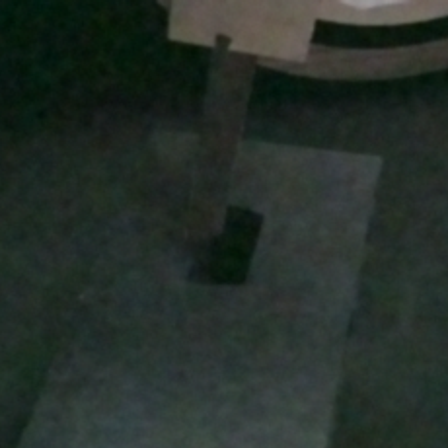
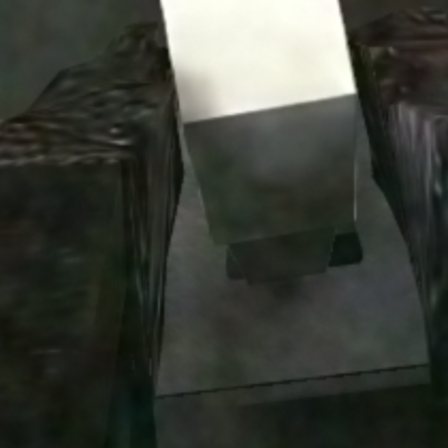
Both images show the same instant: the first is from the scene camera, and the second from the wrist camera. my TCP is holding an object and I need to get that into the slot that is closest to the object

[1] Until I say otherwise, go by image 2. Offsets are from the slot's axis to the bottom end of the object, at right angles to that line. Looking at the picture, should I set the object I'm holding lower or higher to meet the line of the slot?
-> higher

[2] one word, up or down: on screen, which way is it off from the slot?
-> down

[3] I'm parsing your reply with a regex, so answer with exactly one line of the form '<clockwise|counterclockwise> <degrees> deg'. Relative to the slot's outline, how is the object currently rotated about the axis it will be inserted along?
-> counterclockwise 5 deg

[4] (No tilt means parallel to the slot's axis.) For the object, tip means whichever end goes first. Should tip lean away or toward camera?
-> toward

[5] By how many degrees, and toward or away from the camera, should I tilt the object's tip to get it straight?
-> 10 degrees, toward the camera.

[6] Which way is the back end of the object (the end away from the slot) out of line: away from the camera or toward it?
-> Toward it

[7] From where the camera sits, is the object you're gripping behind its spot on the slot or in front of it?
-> In front

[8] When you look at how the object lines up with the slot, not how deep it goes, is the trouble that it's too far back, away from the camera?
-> No

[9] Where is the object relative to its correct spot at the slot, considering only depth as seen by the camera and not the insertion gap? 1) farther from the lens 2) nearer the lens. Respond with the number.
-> 2

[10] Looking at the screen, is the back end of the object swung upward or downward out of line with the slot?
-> upward

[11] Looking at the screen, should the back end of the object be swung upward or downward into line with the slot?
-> downward

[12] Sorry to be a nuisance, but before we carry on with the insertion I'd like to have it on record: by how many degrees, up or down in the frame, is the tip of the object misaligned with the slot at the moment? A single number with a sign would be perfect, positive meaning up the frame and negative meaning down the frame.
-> -14°

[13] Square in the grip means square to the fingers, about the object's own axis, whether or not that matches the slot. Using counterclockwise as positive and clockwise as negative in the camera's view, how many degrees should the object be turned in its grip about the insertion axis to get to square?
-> -6°
